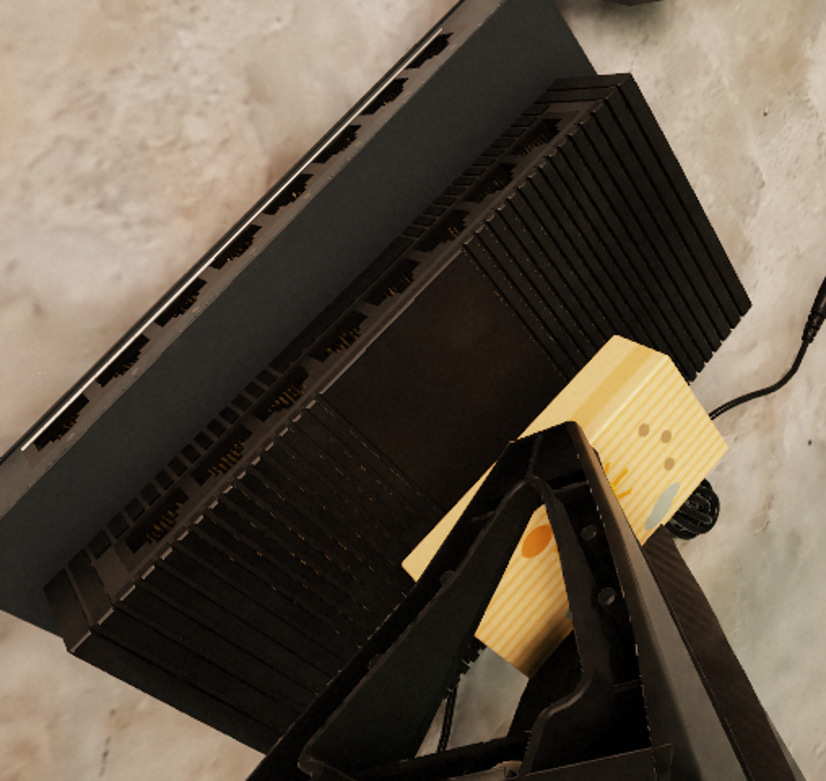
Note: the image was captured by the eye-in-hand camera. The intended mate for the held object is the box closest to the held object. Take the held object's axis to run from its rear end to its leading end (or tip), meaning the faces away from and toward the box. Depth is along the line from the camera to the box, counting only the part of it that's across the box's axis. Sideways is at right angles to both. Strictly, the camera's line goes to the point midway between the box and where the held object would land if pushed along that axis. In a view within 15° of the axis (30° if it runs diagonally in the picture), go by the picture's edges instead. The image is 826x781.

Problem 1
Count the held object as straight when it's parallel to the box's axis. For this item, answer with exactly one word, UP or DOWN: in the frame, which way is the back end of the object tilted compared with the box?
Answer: DOWN

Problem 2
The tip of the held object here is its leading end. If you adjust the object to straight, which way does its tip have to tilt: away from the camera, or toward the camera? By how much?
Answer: Toward the camera, 2 degrees

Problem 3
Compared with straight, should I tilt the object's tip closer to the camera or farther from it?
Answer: Closer to the camera.

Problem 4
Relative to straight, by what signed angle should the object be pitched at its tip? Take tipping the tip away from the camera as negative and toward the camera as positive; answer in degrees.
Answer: +2°

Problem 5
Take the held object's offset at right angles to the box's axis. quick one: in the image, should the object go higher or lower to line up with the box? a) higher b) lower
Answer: a

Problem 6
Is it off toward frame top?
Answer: No

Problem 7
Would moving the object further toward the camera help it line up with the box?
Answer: Yes

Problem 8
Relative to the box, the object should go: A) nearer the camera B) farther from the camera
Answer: A

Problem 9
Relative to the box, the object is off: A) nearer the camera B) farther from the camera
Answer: B
